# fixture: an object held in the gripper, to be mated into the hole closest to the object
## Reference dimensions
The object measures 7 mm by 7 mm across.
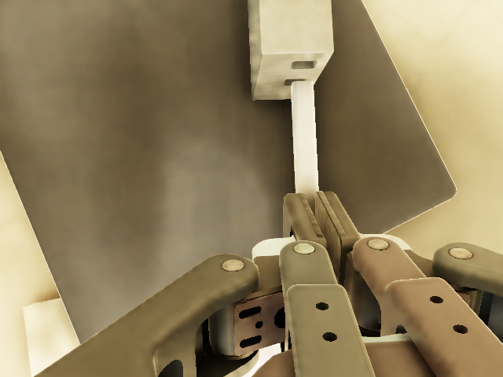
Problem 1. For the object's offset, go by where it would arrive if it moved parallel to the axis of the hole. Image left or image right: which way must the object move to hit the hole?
Image left
